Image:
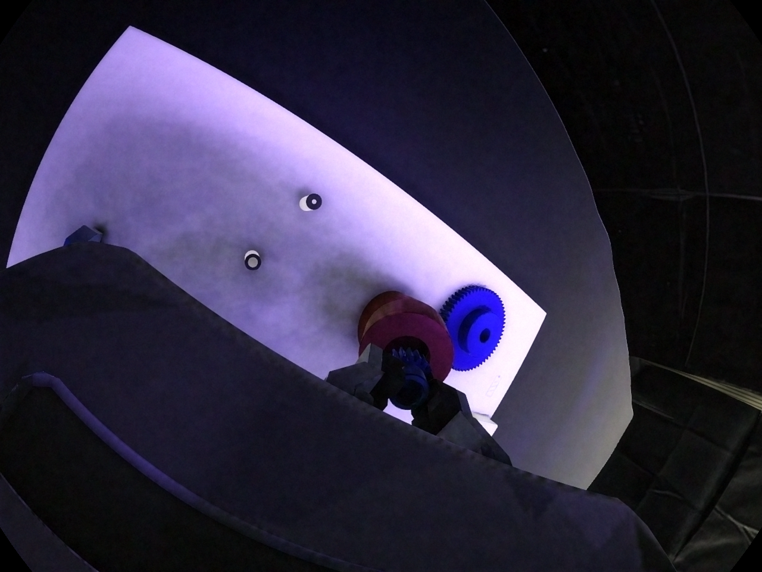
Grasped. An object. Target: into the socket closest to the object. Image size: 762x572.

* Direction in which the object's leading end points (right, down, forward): [-0.04, -0.14, 0.99]
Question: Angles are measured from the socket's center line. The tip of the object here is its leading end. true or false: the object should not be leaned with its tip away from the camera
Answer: true
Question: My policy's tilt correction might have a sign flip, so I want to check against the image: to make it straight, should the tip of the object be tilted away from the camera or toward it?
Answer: The tip should be tilted toward the camera.
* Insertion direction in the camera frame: [0.06, -0.21, 0.97]
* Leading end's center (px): [403, 370]
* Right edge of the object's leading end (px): [428, 368]
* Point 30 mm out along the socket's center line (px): [407, 389]
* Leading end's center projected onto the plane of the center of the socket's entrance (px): [402, 351]
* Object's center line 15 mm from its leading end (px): [407, 386]
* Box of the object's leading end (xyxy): [377, 346, 428, 393]
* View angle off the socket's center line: 25.7°
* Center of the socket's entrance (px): [406, 357]
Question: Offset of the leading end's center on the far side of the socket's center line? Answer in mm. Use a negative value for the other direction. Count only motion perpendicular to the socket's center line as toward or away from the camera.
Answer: -3.4
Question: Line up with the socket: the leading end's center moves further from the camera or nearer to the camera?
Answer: Further
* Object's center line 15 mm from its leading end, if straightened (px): [403, 388]
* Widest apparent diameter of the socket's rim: 48 px
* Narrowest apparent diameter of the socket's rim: 43 px
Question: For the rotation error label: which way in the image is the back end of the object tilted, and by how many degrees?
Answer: Right, 5.8°
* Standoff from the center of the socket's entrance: 20.1 mm
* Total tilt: 7.1°
